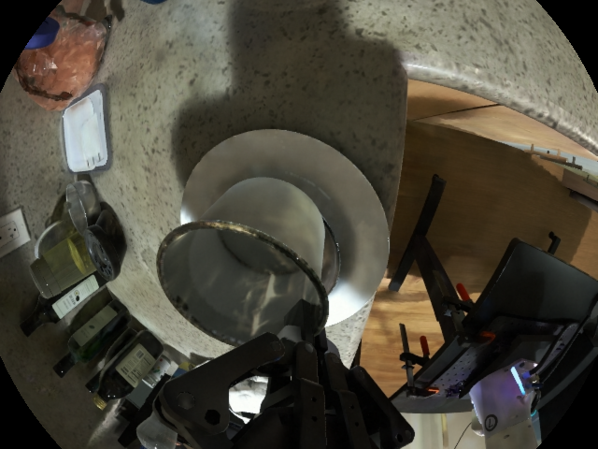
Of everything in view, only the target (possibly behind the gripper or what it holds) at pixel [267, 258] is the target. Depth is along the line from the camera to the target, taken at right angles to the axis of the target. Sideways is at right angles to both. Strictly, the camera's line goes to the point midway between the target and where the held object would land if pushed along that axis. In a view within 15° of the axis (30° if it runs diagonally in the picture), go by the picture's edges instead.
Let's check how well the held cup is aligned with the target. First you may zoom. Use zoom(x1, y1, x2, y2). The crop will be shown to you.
zoom(110, 90, 460, 440)
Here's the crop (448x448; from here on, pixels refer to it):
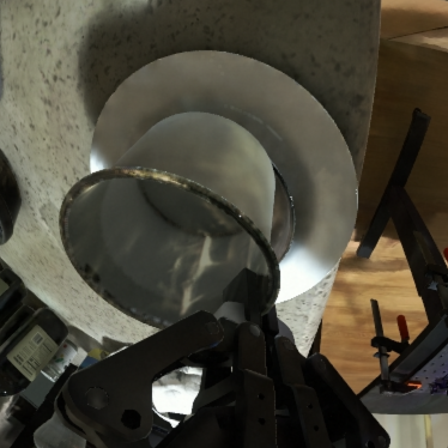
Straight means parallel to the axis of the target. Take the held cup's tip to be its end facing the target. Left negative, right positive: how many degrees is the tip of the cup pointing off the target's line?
-9°
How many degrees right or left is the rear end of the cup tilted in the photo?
9° right.
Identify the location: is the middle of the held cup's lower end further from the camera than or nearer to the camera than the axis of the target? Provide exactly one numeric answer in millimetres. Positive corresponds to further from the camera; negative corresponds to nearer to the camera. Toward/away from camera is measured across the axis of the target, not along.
-31
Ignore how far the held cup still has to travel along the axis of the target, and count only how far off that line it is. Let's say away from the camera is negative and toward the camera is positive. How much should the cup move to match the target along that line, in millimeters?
-31 mm
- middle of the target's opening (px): (201, 216)
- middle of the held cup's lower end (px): (202, 180)
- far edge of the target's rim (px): (164, 260)
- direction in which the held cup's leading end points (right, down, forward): [0.12, -0.48, 0.87]
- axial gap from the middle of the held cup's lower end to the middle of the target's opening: 10 mm
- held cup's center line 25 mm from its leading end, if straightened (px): (186, 198)
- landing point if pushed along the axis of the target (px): (207, 175)
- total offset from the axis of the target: 34 mm
